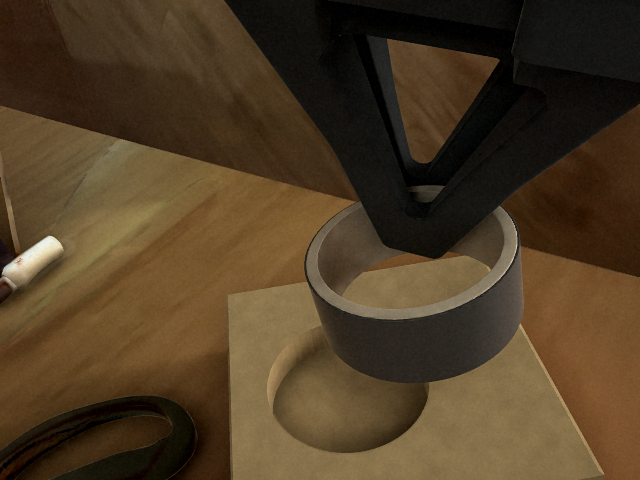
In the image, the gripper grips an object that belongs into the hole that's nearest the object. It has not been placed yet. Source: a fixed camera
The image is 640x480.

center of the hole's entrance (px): [347, 380]
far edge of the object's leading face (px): [412, 245]
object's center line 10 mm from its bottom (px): [412, 272]
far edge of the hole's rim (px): [347, 320]
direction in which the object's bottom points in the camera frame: [0.24, 0.78, 0.58]
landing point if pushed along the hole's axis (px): [418, 407]
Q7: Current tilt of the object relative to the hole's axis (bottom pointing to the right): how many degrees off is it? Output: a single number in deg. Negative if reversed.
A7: 8
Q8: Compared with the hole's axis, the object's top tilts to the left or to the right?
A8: left
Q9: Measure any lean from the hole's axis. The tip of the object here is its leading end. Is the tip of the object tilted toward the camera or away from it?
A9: toward
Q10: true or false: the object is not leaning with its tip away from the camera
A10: true
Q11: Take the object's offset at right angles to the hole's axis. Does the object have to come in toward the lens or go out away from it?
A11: out
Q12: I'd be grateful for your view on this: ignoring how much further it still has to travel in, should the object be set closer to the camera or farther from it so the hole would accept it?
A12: farther
